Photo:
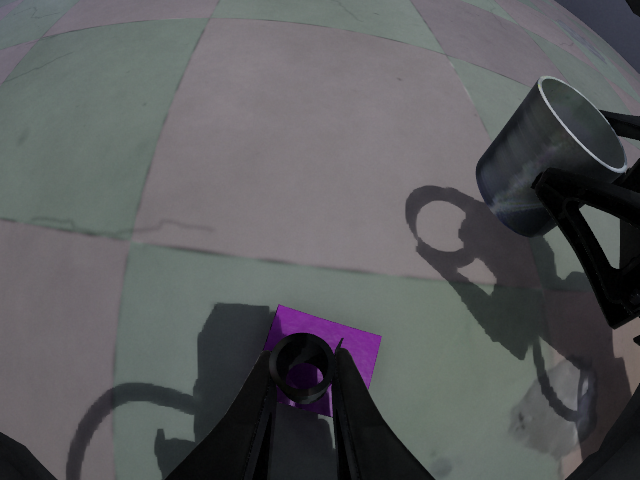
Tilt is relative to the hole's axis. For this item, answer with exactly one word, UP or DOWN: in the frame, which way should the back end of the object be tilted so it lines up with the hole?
DOWN
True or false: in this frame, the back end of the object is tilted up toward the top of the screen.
True
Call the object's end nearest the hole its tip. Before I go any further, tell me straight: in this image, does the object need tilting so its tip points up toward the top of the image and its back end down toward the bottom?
Yes
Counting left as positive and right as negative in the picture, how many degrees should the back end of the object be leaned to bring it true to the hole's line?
-6.2°
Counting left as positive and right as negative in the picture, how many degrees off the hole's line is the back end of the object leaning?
6.2°
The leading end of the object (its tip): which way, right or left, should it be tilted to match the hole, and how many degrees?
Left, 6.2°
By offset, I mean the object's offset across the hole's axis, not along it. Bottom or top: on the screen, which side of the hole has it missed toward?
bottom
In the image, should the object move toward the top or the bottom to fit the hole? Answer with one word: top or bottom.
top
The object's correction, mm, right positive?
5.1 mm
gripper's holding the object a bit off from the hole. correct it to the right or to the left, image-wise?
to the right
